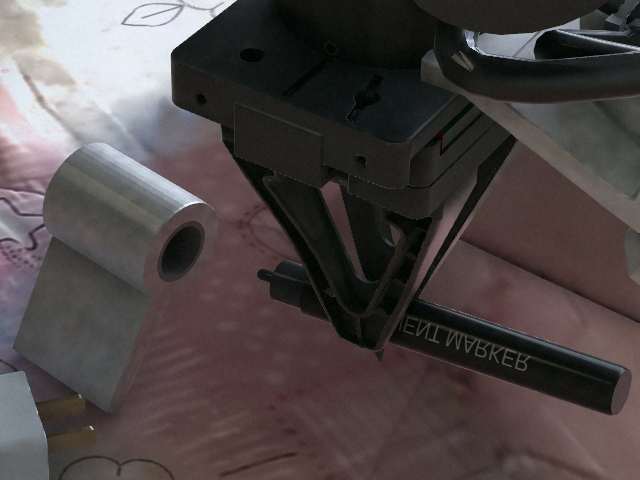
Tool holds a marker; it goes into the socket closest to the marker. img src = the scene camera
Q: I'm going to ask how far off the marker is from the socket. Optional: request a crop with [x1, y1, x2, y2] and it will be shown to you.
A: [90, 130, 370, 410]
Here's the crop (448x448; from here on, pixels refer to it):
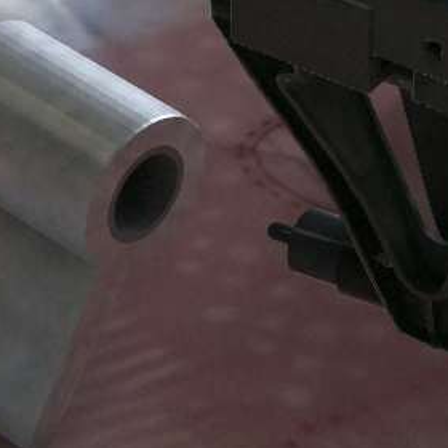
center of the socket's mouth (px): (146,194)
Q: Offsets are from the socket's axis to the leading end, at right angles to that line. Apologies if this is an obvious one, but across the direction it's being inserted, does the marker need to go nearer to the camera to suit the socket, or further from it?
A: nearer
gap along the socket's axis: 24 mm
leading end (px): (268,228)
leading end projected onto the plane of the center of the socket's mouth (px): (168,168)
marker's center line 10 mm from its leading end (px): (317,244)
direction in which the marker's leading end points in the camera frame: [-0.85, -0.27, 0.45]
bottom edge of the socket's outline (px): (122,233)
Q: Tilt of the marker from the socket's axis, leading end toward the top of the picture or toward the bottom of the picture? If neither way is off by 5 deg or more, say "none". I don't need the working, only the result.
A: down
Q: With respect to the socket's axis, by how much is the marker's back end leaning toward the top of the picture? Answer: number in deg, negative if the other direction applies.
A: +11.2
